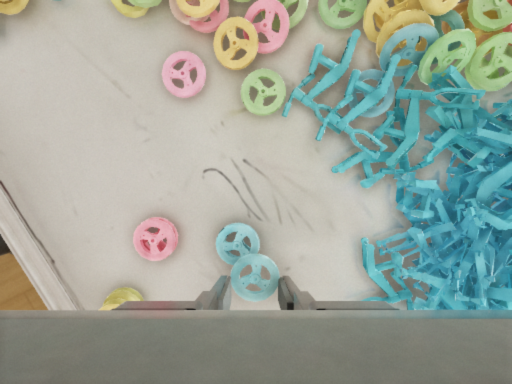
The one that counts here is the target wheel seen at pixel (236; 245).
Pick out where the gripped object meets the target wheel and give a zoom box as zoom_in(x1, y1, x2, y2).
zoom_in(190, 200, 340, 350)
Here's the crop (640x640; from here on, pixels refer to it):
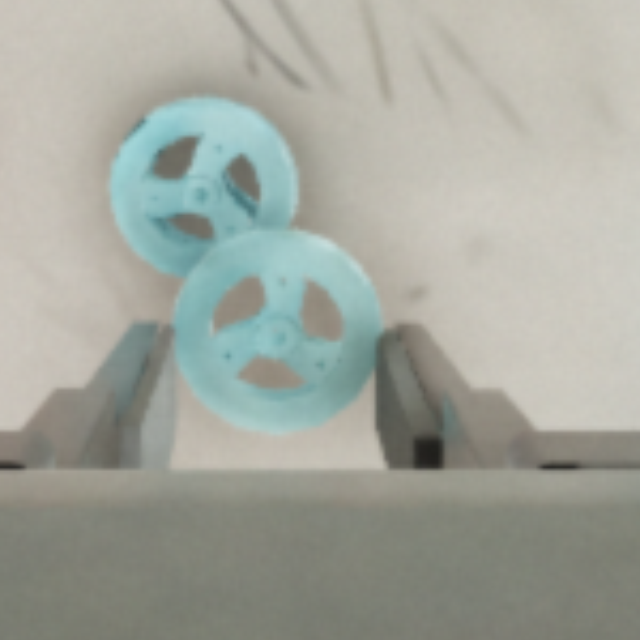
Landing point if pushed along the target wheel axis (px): (283, 284)
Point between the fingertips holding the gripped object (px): (277, 376)
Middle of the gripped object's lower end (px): (277, 323)
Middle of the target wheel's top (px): (199, 194)
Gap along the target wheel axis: 14.4 mm
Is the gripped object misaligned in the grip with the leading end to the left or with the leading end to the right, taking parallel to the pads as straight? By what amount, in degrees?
Can't tell exactly from this view: somewhere between 24° left and 6° right. I'd look again from closer, or from another side.
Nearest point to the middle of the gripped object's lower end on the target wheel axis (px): (186, 225)
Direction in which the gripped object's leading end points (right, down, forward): [-0.01, -0.09, 1.00]
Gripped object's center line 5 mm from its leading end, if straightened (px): (275, 338)
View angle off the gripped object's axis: 25°
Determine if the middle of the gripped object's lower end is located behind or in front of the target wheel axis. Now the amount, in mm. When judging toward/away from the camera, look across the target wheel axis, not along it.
Behind, 10.5 mm
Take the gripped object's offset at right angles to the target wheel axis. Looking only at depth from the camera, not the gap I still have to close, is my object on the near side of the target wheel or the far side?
It's on the far side.
